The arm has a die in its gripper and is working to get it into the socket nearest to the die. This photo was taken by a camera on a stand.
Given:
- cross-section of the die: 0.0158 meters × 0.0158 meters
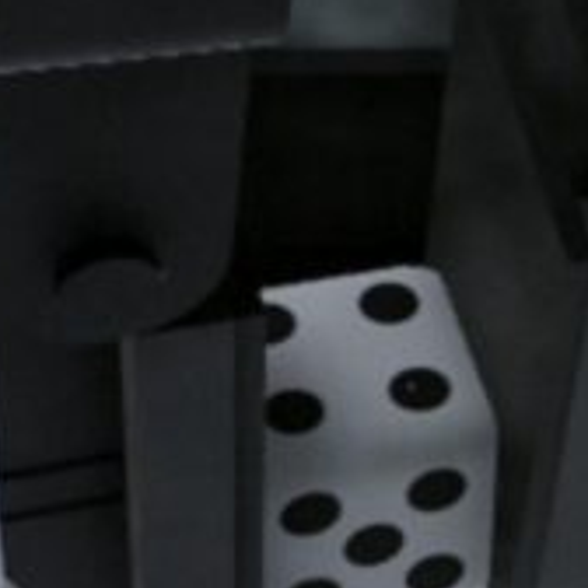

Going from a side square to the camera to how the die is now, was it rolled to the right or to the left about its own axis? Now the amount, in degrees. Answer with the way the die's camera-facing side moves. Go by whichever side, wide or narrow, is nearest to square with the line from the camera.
Right, 11.9 deg
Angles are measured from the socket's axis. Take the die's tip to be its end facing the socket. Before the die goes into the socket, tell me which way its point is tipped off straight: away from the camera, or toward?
Toward
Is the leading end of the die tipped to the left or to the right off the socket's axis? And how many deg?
Left, 11.9 deg
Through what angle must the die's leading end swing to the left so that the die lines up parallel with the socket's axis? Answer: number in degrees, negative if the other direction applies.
-11.9
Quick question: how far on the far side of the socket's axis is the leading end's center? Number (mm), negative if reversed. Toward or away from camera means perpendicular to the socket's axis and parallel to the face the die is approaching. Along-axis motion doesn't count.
6
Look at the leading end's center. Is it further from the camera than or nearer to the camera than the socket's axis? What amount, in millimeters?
Further, 6 mm
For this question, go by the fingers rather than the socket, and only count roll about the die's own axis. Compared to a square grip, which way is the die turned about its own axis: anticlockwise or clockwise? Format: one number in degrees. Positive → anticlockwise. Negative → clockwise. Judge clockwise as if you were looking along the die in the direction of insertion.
0.4
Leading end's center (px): (313,359)
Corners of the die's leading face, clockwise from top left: (183,288), (437,247), (433,424), (192,468)
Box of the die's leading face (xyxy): [183, 247, 437, 468]
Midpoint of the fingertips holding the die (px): (346,442)
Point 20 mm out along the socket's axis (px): (308,420)
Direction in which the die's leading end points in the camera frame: [-0.34, -0.66, 0.67]
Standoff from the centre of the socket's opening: 8 mm
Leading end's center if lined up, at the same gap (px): (305,284)
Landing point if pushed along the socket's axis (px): (311,282)
